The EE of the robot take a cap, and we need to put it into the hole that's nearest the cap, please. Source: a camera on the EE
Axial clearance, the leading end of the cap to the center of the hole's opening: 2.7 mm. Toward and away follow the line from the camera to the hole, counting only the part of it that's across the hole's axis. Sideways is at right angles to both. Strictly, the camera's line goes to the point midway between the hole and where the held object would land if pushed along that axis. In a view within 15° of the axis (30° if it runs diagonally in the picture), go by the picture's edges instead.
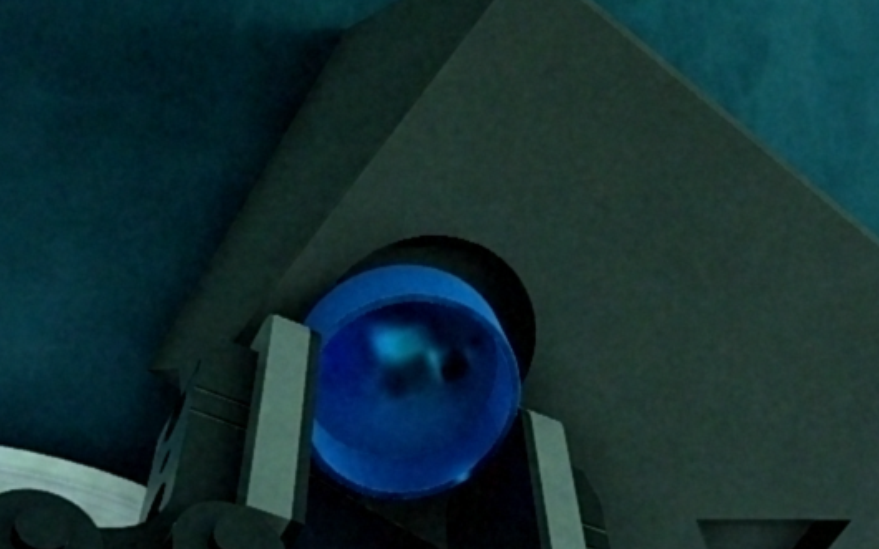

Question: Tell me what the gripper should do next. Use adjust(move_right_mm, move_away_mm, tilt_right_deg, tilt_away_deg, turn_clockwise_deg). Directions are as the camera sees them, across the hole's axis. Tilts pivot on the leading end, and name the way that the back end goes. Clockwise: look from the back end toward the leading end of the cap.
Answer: adjust(4.5, 0.4, 4, 1, 0)
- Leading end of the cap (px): [399, 364]
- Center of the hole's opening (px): [425, 344]
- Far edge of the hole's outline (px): [469, 434]
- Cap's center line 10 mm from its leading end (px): [408, 396]
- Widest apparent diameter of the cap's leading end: 217 px
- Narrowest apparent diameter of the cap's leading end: 193 px
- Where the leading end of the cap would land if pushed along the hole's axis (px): [395, 356]
